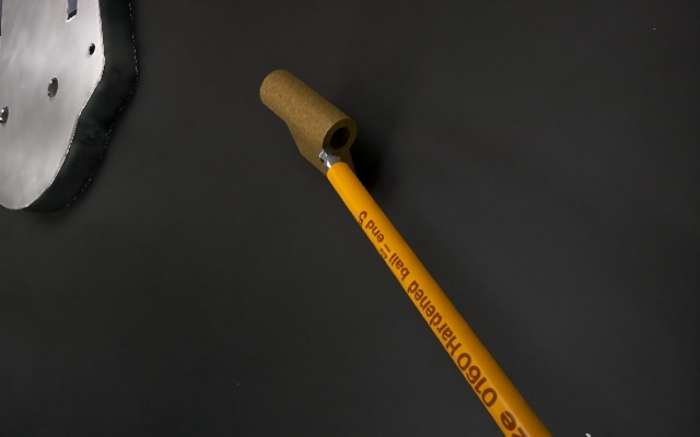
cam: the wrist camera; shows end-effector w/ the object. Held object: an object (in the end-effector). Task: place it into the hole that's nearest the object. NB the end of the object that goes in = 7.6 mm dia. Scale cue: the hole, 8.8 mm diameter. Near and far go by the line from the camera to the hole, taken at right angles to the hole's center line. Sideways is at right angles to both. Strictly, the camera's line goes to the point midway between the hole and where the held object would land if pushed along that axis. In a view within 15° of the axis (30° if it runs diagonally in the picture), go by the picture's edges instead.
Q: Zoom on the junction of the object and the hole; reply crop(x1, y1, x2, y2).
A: crop(260, 90, 400, 230)
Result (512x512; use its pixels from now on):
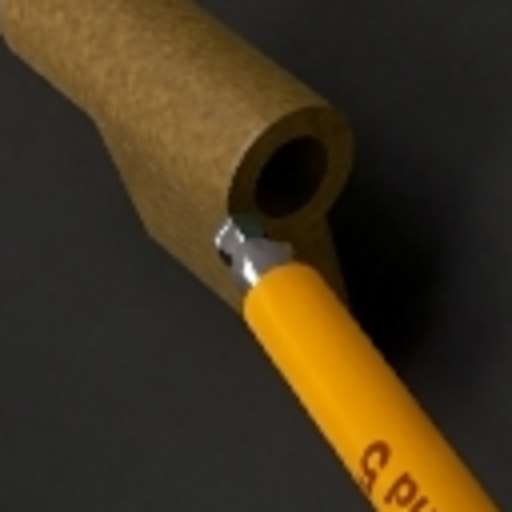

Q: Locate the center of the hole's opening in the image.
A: x=291, y=177

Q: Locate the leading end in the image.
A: x=232, y=229

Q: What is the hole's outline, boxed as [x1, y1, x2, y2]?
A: [254, 136, 328, 218]

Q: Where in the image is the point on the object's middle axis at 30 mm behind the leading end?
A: x=377, y=426

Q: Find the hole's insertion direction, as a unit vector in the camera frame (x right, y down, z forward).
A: [-0.62, -0.56, 0.54]

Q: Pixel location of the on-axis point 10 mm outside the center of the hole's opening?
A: x=359, y=230

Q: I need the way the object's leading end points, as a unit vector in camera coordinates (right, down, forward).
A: [-0.42, -0.61, 0.67]

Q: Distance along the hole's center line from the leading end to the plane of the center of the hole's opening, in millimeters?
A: 3.0 mm

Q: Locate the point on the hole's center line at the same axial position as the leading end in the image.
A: x=311, y=193

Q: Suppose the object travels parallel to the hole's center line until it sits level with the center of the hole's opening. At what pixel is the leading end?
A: x=213, y=212

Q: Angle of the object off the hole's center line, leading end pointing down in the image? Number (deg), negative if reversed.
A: -9

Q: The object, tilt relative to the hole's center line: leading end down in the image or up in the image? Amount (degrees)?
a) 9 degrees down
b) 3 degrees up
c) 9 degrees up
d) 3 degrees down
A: c

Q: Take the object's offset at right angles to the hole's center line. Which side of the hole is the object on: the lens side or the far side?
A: the lens side

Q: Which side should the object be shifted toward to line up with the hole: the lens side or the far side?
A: the far side

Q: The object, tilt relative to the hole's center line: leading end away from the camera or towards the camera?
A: away
